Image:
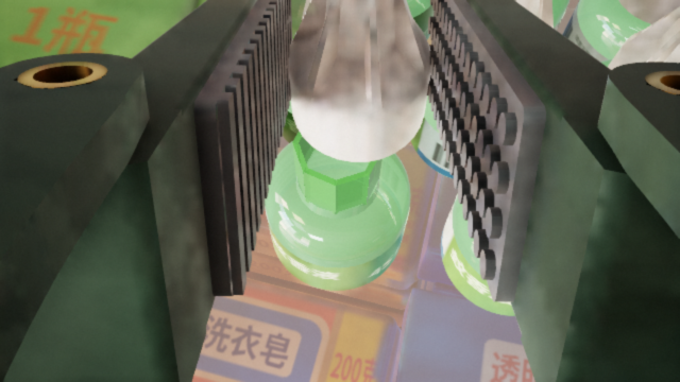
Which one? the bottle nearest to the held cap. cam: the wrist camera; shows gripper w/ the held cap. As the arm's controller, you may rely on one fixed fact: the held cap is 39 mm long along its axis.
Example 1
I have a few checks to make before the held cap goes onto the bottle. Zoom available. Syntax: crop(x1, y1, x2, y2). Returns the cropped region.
crop(190, 0, 490, 300)
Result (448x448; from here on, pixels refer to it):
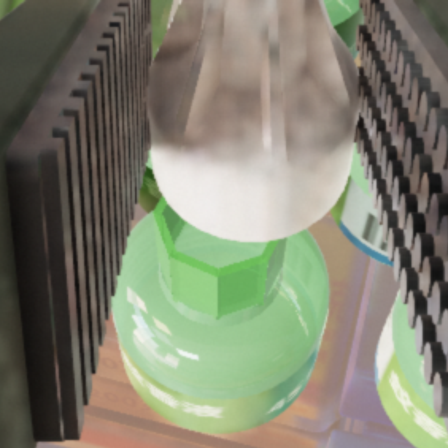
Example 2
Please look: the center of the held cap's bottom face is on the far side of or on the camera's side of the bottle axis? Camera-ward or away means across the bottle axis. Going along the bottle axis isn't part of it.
camera's side
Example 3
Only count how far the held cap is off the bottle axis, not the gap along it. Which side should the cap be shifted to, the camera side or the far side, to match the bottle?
The far side, 2.8 mm.
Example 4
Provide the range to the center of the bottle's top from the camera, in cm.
15.2 cm
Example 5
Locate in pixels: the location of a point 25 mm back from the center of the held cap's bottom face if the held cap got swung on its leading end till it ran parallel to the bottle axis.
(259, 31)
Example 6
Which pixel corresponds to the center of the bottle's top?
(221, 216)
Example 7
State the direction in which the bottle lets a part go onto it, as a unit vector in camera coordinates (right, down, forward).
[-0.01, 0.43, 0.90]
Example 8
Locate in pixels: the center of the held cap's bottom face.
(251, 154)
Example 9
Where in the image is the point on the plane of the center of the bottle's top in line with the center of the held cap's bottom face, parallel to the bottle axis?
(246, 232)
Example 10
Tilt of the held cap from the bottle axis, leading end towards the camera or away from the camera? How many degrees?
away, 2°
